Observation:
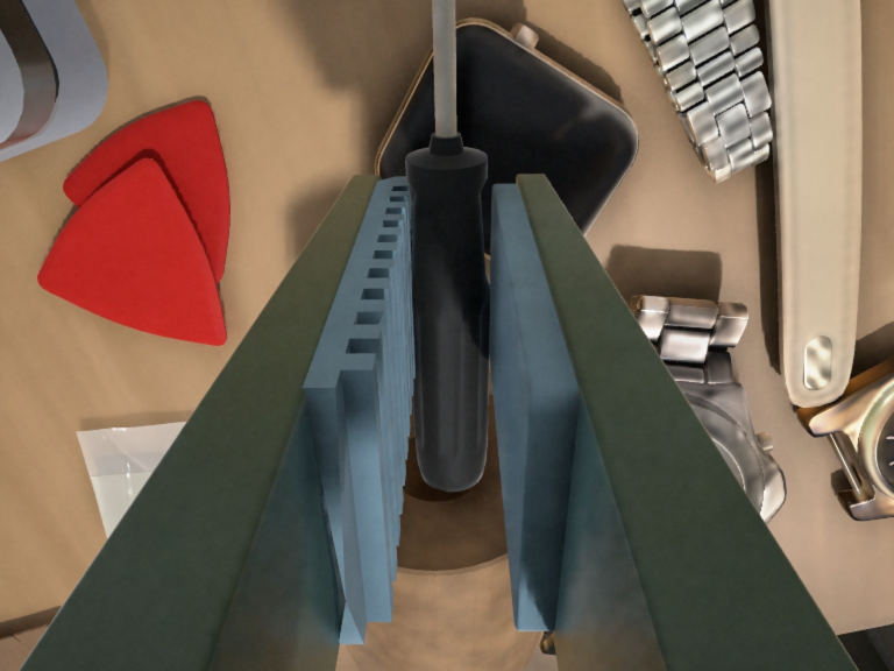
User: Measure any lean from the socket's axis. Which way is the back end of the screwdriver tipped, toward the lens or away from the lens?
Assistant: Away from the lens
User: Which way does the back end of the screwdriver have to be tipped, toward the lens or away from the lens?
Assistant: Toward the lens
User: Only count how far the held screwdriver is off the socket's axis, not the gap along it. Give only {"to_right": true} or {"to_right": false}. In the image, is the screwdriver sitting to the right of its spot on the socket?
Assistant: {"to_right": true}
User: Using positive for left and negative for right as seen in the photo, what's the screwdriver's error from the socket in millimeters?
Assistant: -2 mm
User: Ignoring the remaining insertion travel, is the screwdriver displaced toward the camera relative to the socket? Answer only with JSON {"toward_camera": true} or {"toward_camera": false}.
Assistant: {"toward_camera": true}
